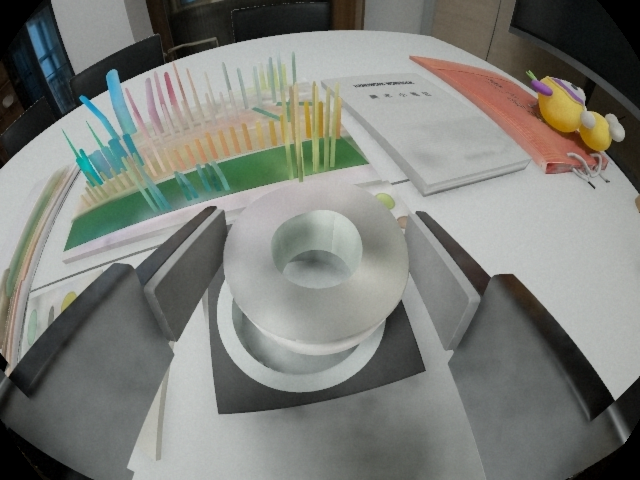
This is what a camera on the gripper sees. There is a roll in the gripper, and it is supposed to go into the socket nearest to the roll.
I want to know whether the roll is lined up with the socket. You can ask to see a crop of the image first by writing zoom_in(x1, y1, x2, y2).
zoom_in(140, 140, 430, 430)
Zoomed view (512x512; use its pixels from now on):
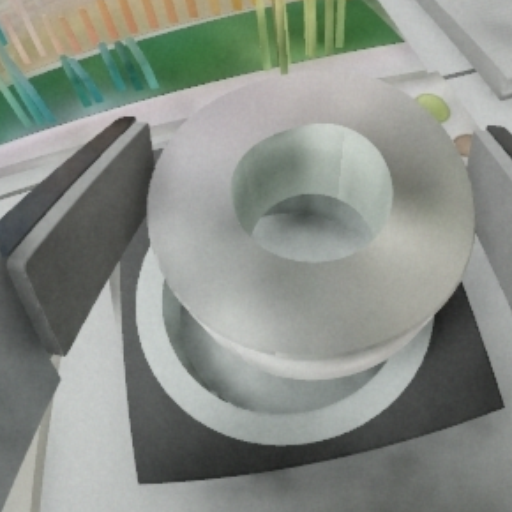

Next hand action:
Shift the roll 9 mm left and 6 mm to the near side. Then guide it straight in.

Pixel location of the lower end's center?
(312, 248)

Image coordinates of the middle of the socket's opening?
(281, 289)

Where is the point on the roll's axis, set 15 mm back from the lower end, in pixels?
(312, 220)

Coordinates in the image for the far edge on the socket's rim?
(268, 185)

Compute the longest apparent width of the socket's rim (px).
244 px

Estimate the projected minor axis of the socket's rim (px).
228 px

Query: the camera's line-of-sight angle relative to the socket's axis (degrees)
20 degrees

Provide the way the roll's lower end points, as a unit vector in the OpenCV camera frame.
[-0.01, 0.55, 0.84]

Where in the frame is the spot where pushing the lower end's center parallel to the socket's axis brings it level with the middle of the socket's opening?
(313, 266)

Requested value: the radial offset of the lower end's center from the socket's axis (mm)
11 mm
